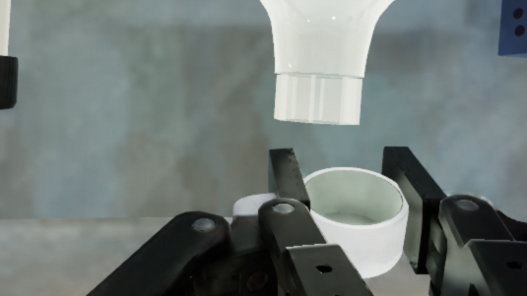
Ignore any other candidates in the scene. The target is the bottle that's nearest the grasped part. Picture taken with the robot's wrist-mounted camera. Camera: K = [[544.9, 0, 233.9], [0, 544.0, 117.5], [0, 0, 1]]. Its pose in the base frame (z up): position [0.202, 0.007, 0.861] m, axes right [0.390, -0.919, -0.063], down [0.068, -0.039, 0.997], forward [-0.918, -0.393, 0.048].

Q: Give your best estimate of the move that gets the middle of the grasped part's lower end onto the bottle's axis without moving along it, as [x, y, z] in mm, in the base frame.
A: [-15.8, 3.4, 0.0]
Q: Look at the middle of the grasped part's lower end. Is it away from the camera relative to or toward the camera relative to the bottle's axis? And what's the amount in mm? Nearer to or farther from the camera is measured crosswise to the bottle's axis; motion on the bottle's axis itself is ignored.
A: Hard to tell from this view: probably between 27.0 mm toward and 5.0 mm toward. I'd look again from closer, or from another side.
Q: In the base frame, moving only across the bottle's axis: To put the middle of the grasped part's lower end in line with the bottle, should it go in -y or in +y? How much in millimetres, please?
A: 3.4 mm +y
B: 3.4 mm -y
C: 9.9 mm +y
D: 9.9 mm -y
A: A
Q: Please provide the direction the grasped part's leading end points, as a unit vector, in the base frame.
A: [0.33, 0.22, -0.92]
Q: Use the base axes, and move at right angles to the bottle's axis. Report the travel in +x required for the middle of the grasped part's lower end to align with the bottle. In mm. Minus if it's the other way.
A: -15.8
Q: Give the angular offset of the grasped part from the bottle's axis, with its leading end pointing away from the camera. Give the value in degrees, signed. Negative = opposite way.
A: -23
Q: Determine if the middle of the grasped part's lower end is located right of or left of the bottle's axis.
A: right
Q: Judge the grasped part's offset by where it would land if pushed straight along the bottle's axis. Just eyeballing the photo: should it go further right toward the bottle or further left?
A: It should go further left.
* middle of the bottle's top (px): [315, 121]
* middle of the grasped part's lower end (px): [351, 195]
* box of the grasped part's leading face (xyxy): [296, 166, 409, 229]
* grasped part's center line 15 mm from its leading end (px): [347, 239]
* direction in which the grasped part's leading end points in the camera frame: [-0.01, -0.90, -0.43]
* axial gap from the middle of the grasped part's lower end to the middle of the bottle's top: 19.1 mm
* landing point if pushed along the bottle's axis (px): [357, 126]
